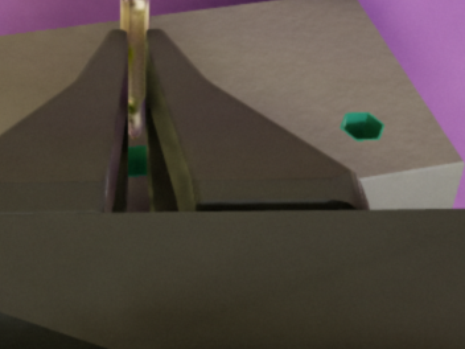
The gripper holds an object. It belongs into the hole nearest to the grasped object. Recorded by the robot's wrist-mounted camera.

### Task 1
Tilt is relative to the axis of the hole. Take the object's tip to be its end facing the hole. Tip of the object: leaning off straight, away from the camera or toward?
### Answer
Toward

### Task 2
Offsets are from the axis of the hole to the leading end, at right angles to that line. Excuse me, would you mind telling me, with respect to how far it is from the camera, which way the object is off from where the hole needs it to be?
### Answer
Too far from the camera
